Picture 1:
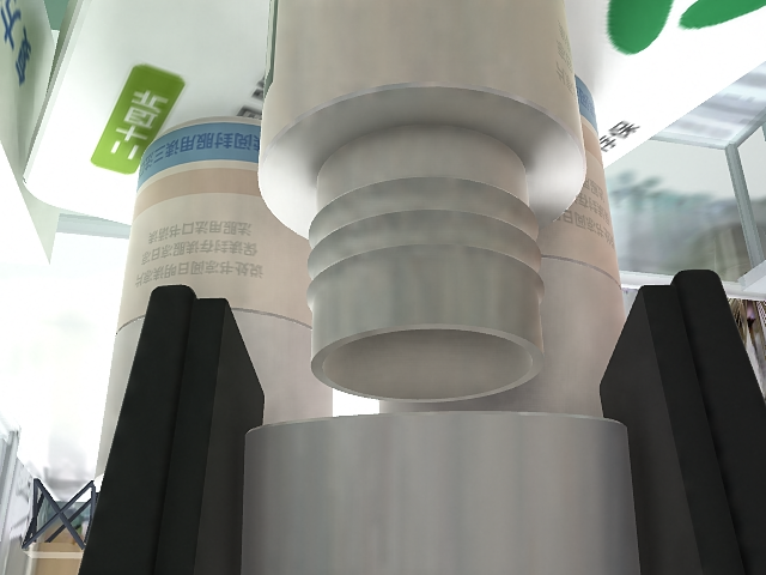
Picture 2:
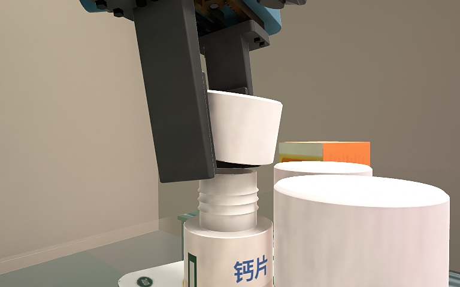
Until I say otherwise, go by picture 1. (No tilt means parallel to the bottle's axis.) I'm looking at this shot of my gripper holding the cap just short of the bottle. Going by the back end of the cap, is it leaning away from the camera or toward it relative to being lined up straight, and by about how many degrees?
Away from the camera, 10°
